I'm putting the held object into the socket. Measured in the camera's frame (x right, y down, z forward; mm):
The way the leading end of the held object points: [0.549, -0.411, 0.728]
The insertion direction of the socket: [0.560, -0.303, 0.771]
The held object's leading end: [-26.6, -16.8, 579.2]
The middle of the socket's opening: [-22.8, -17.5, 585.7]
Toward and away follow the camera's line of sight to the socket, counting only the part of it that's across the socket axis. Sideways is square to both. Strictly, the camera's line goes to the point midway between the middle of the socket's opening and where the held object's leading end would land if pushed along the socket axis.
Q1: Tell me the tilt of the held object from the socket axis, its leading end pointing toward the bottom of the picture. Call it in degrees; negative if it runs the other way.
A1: -6
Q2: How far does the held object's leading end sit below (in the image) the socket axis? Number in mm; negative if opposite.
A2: -1
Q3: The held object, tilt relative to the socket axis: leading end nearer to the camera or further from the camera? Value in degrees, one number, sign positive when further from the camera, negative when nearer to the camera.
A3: -3
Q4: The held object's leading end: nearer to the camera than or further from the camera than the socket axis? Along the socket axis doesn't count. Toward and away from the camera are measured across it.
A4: Nearer
